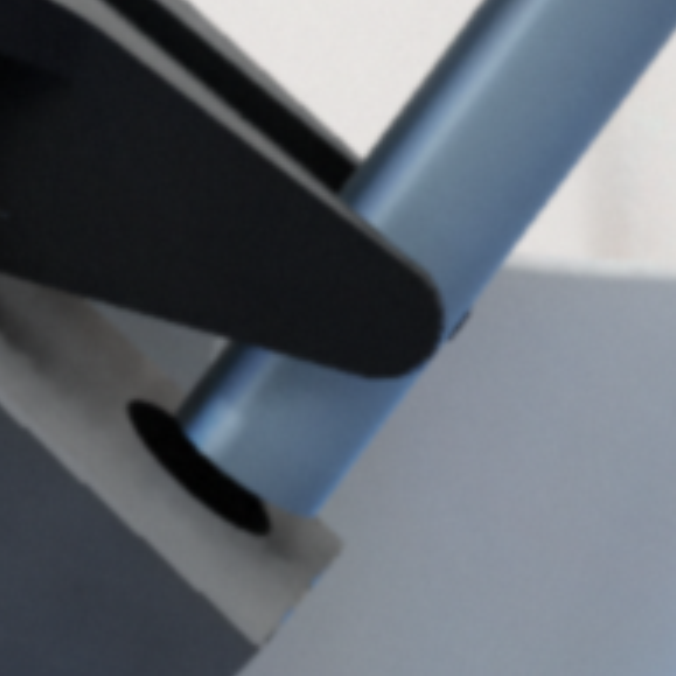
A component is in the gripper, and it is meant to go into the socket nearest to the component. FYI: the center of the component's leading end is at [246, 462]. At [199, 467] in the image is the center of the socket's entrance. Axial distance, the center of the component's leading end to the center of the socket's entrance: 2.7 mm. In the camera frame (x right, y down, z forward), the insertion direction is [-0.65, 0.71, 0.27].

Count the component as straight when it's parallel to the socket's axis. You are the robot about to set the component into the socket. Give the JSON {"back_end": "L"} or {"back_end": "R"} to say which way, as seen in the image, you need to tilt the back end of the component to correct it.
{"back_end": "R"}
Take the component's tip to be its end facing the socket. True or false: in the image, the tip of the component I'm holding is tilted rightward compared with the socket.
True
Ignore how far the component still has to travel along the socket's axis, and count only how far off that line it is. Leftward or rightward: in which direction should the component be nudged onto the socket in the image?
Leftward
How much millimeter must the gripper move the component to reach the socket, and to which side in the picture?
2 mm to the left
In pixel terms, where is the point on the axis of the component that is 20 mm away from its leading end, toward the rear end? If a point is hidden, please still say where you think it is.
[421, 226]
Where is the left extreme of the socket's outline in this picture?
[128, 401]
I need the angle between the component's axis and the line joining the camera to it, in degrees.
76.0°
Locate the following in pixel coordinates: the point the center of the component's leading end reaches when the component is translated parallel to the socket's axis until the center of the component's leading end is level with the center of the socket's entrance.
[220, 490]
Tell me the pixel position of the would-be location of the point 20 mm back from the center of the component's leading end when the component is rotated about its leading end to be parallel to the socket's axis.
[446, 248]
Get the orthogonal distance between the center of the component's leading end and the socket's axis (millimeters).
2 mm
